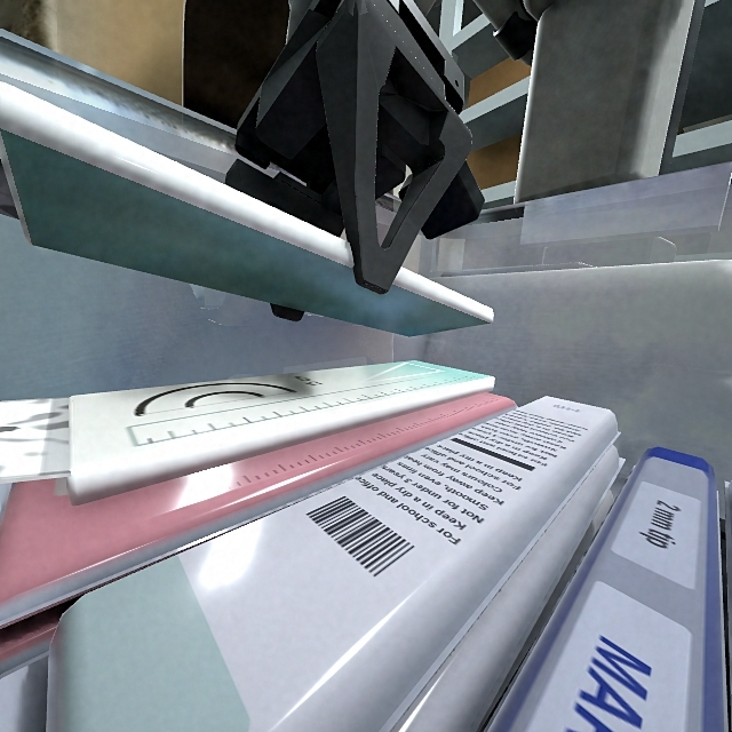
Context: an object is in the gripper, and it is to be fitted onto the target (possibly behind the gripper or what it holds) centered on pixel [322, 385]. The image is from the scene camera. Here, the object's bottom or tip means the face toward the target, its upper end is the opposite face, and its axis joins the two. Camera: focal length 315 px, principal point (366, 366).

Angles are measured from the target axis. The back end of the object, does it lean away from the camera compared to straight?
Yes

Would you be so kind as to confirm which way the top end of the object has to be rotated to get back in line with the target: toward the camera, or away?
Toward

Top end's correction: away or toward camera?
toward

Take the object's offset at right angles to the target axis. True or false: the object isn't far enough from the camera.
False
